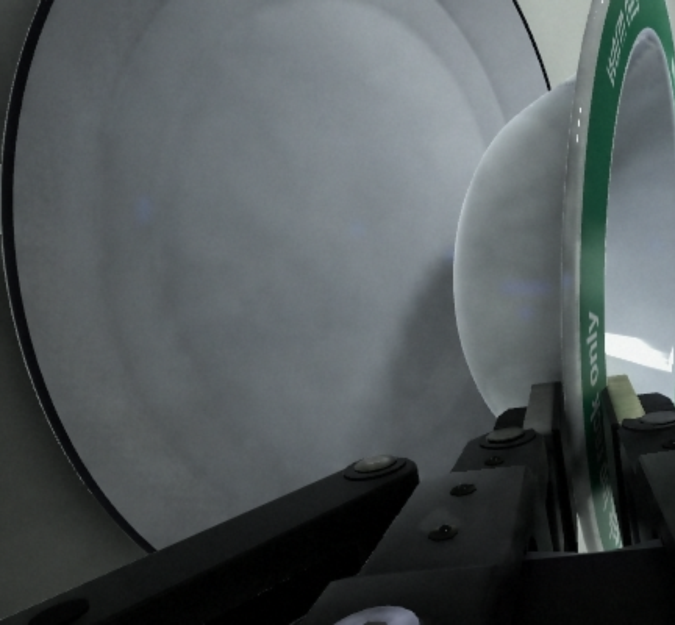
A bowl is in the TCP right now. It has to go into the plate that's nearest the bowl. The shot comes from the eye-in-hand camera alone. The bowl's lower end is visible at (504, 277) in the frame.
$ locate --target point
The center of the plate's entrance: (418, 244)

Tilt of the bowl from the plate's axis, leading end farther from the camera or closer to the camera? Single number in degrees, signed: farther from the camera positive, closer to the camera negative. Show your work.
If it were straight, the bowl would be seen about 58° from end-on
It's seen about 68° from end-on
Its tail end leans 68 - 58 = 10° farther from the camera, so its leading end points closer to the camera
So: -10
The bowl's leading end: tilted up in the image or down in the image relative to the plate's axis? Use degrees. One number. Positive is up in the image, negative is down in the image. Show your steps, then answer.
Leading end at (504, 277)
30 mm back along its center line: (600, 278)
If it were straight, that would be at (594, 280)
The difference has a component of 1.9 px up in the image
At about 3.49 px/mm, that's 1.9 / 3.49 = 0.5 mm
Its tail end leans asin(0.5 / 30) = 1° that way, so its leading end points down in the image
So: -1
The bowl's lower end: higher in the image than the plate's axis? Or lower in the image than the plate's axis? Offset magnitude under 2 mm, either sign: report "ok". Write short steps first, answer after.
Leading end at (504, 277), plate at (418, 244)
Gap along the axis ≈ 12.2 mm
Pushed straight in, it lands at (472, 276)
Its miss has a component of 31.0 px down in the image
Scale that way ≈ 3.34 px/mm
Offset = 31.0 / 3.34 = 9.3 mm
So: Lower
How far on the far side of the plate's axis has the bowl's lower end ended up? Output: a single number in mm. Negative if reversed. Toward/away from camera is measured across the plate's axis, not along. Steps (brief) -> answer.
Leading end at (504, 277), plate at (418, 244)
Gap along the axis ≈ 12.2 mm
Pushed straight in, it lands at (472, 276)
Its miss has a component of 54.0 px farther from the camera
Scale that way ≈ 2.02 px/mm
Offset = 54.0 / 2.02 = 26.7 mm
So: 26.7
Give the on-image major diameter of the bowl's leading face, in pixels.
249 px
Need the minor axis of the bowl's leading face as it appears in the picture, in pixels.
93 px
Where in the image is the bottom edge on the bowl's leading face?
(504, 398)
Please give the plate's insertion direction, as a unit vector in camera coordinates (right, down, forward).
[-0.84, -0.06, 0.53]
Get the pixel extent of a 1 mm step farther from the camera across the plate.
2.3
